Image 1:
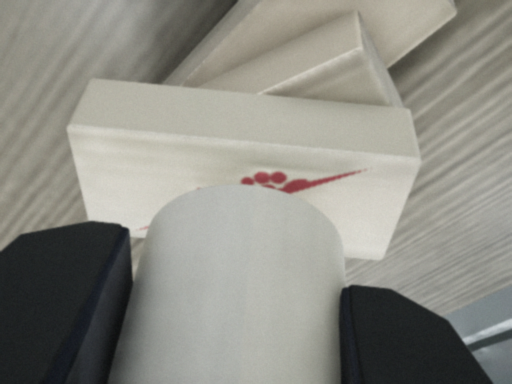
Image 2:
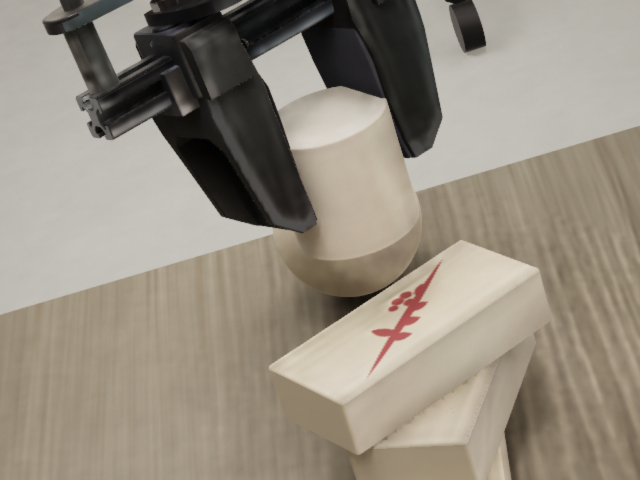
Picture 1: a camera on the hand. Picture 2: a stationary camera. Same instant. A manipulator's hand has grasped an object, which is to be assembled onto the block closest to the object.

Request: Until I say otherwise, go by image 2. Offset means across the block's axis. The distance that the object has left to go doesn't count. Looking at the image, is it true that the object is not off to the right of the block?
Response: Yes
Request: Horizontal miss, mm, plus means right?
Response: -4.0 mm
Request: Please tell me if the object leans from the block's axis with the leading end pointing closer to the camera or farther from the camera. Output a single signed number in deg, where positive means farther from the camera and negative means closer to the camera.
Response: 0
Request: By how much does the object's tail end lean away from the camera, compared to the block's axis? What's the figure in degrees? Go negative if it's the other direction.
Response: 0
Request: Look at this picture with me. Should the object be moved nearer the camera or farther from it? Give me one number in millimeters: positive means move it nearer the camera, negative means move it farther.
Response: +10.3 mm
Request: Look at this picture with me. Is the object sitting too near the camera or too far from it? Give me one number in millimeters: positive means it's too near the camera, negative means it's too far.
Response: -10.3 mm
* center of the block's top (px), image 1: (240, 201)
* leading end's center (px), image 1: (244, 252)
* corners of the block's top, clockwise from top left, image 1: (63, 125), (424, 160), (383, 262), (90, 234)
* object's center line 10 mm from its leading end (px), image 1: (238, 311)
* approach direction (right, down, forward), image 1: [0.07, -0.72, 0.69]
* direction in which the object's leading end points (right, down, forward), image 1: [0.06, -0.71, 0.70]
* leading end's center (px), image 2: (358, 227)
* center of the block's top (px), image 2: (404, 316)
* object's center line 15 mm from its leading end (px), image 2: (341, 171)
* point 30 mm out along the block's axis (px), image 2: (370, 206)
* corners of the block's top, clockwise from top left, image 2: (265, 366), (460, 238), (541, 267), (341, 403)
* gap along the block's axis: 20.4 mm
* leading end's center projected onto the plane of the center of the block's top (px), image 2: (381, 300)
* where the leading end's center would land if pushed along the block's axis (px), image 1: (253, 159)
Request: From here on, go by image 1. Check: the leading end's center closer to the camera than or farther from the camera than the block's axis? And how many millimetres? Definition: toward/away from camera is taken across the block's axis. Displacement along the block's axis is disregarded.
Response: 11.0 mm closer
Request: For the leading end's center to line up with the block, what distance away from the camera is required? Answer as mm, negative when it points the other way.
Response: 11.0
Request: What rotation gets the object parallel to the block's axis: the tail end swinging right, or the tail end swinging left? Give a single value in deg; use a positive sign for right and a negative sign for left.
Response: 0
